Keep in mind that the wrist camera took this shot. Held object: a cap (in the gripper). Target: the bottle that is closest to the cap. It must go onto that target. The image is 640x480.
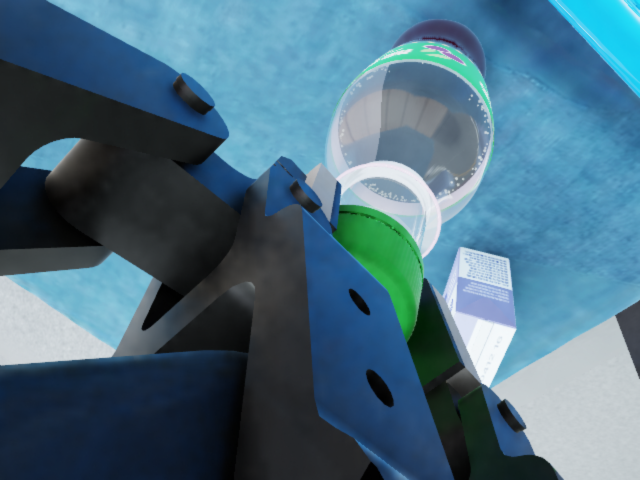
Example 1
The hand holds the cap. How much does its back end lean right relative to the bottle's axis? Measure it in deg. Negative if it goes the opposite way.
1
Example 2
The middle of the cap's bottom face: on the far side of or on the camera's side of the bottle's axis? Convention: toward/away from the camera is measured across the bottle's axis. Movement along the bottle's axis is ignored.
Camera's side
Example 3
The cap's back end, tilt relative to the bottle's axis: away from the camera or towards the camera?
Towards
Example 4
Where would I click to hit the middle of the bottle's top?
(367, 251)
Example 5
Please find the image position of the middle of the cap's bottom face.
(353, 267)
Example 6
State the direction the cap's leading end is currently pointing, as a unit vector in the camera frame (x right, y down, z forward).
[0.25, -0.47, 0.85]
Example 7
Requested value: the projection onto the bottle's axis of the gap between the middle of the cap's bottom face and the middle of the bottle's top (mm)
12 mm
